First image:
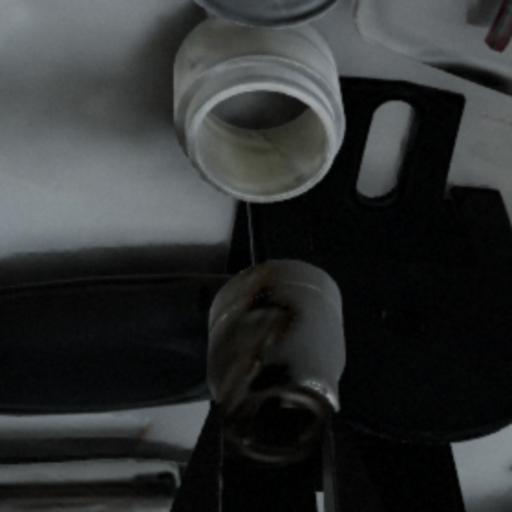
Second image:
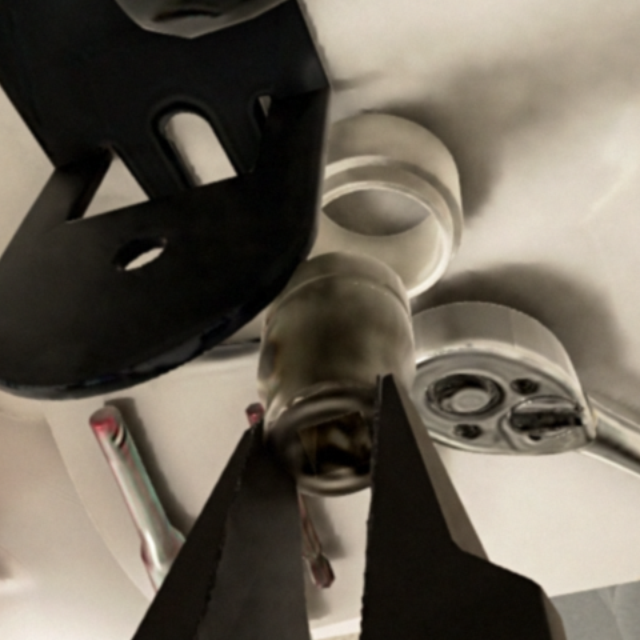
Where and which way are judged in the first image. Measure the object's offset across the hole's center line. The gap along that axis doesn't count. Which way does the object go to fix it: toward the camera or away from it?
Toward the camera, 10 mm.
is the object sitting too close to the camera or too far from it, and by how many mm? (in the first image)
too far from the camera, 10 mm
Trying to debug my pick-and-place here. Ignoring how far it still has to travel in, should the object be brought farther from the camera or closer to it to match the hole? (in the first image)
Closer
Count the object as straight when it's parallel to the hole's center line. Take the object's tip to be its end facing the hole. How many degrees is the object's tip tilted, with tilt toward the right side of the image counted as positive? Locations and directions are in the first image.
4°
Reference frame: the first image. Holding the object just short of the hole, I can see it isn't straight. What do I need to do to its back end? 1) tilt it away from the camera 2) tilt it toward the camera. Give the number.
1
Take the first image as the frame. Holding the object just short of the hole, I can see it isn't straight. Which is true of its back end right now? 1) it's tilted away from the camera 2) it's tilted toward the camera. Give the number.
2
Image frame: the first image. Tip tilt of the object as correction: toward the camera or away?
As correction, the tip should be tilted 2° toward the camera.
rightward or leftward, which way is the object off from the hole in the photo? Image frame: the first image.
leftward
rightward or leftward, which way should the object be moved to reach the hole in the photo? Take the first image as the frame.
rightward
